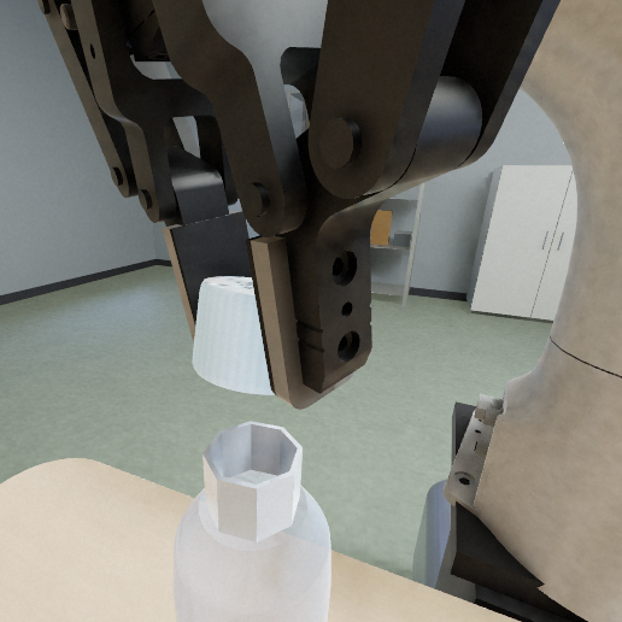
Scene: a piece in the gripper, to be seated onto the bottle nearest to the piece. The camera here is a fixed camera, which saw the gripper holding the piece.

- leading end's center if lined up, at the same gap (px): (253, 372)
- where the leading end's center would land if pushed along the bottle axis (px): (255, 444)
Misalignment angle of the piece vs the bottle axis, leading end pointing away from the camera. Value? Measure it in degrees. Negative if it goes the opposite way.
-6
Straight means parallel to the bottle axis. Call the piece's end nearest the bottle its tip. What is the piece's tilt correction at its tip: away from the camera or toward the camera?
The tip needs 6° away from the camera.
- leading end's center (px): (256, 368)
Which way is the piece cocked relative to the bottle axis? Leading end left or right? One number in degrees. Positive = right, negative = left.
-6
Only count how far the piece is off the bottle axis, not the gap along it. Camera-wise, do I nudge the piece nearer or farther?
nearer
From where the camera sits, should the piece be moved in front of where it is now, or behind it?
in front
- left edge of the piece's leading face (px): (192, 362)
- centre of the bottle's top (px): (253, 450)
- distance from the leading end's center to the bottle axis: 2.8 mm
